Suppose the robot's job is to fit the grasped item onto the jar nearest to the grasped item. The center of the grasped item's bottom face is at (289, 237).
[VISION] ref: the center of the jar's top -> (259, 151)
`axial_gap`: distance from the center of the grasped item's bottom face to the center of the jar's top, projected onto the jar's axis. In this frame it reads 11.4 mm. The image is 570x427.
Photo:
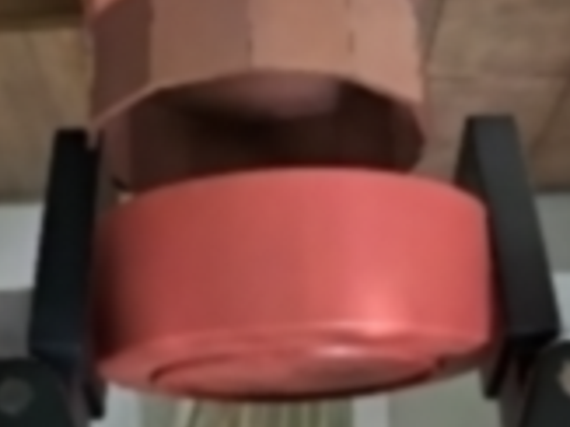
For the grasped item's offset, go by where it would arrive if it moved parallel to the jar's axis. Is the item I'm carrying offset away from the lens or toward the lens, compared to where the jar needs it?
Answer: It's offset away from the lens.

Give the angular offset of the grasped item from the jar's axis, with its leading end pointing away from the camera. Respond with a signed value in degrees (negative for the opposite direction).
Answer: -2

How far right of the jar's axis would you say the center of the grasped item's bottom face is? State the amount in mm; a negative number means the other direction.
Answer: +3.7

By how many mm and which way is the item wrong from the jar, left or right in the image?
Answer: 3.7 mm right

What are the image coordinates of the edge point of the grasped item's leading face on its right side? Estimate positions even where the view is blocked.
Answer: (487, 227)

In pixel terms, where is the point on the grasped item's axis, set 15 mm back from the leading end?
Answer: (294, 341)

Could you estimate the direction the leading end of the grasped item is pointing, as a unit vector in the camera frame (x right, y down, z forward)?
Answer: [-0.04, -0.91, 0.41]

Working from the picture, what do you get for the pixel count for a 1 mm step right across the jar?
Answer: 7.1

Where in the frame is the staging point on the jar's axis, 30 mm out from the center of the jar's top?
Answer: (267, 360)

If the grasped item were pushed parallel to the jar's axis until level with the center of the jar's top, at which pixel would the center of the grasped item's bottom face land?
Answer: (285, 163)
